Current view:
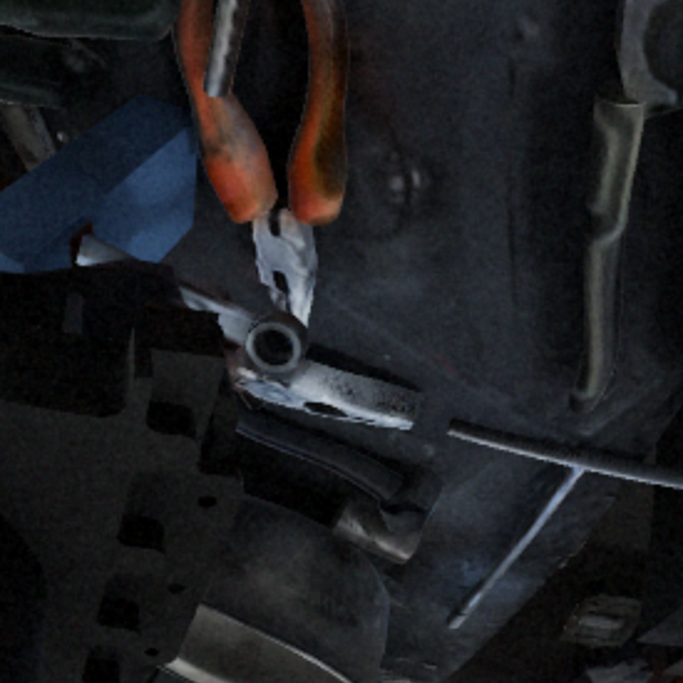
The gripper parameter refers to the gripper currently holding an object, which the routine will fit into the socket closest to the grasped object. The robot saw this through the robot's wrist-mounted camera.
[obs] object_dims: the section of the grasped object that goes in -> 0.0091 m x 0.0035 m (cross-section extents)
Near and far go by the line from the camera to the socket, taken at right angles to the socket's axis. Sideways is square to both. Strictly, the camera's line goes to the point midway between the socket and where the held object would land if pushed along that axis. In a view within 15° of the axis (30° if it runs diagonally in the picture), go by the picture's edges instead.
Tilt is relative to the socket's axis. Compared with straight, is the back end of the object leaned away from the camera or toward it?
Away from the camera
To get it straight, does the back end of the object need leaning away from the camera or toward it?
Toward the camera
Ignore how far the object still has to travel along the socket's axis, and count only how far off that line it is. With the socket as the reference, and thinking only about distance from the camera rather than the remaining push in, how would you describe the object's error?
Closer to the camera than the target
